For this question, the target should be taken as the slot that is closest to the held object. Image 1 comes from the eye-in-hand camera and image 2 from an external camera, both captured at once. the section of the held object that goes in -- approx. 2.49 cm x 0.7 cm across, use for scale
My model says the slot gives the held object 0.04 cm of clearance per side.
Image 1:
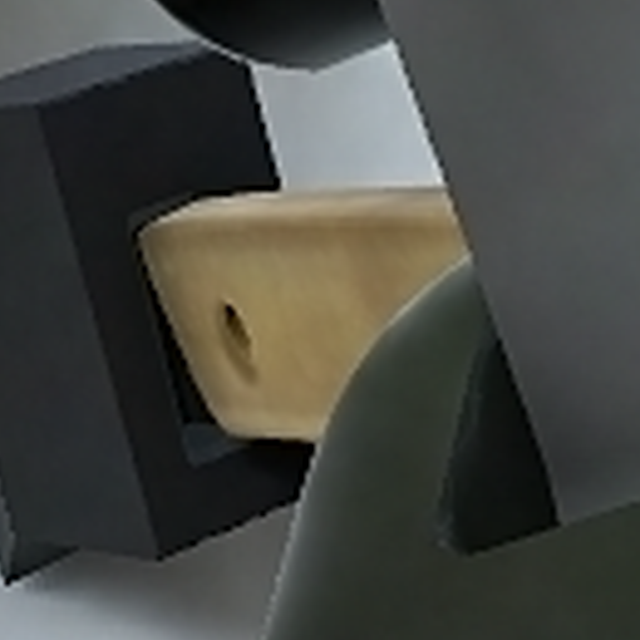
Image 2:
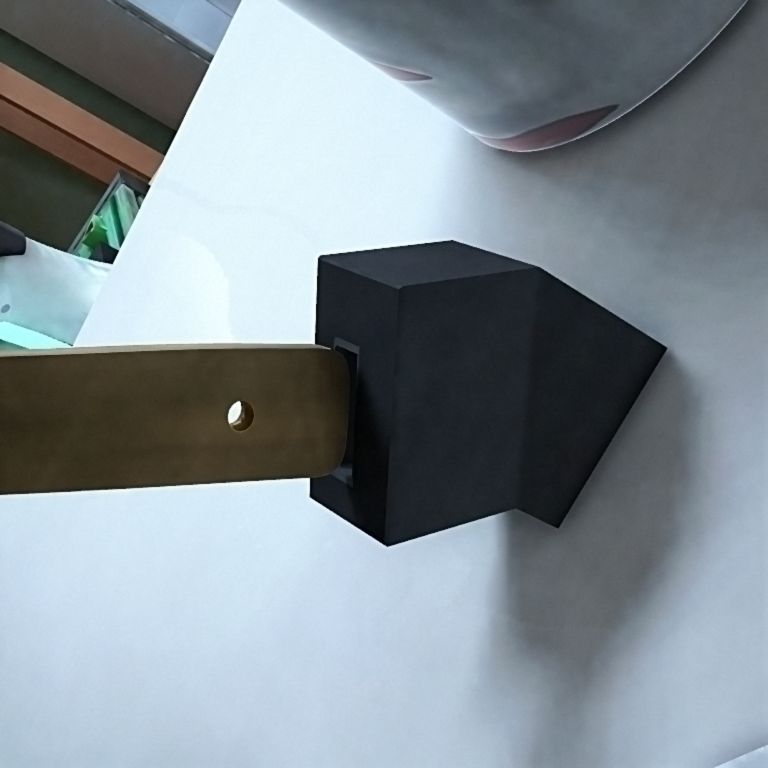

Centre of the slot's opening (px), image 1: (190, 330)
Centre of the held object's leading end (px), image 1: (198, 320)
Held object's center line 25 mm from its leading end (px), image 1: (275, 320)
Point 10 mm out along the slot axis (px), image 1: (236, 332)
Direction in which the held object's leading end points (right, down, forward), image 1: [-0.52, 0.08, 0.85]
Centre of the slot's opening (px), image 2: (342, 411)
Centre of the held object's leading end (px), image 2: (340, 409)
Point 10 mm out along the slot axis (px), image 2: (299, 420)
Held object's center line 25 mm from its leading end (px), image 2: (218, 413)
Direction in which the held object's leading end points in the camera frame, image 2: [0.88, -0.02, 0.48]
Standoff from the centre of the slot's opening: 1.0 mm
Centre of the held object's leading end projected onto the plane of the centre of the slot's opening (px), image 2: (345, 408)
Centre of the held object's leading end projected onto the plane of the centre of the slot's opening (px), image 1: (193, 320)
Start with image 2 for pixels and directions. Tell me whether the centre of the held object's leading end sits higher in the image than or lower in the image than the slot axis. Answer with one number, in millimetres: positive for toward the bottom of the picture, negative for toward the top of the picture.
-0.5
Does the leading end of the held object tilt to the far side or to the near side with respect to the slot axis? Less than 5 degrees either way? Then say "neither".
Near side
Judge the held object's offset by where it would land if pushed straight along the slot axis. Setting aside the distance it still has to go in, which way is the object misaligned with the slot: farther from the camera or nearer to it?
Nearer
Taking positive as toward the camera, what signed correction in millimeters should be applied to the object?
-1.0 mm
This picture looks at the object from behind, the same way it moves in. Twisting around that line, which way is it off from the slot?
Counterclockwise.
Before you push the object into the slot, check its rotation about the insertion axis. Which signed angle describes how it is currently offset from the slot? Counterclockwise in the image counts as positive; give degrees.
+7°
